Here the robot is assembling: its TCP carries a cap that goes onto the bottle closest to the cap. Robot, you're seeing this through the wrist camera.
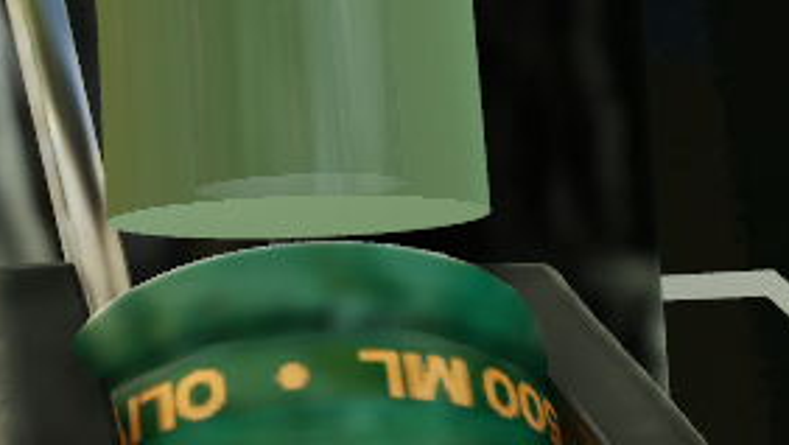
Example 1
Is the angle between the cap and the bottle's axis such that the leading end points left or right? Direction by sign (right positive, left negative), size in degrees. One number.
-4
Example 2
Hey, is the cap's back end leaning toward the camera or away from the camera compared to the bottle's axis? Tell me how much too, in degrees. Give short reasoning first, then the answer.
If it were straight, the cap would be seen about 87° from end-on
It's seen about 65° from end-on
Its back end leans 87 - 65 = 22° toward the camera, so its leading end points away from the camera
Answer: toward, 22 degrees
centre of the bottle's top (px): [295, 218]
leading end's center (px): [296, 344]
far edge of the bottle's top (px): [296, 237]
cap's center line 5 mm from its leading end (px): [306, 415]
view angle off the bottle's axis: 84 degrees
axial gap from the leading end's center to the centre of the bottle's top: 8.2 mm
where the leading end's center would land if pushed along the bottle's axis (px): [288, 220]
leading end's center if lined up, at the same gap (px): [303, 343]
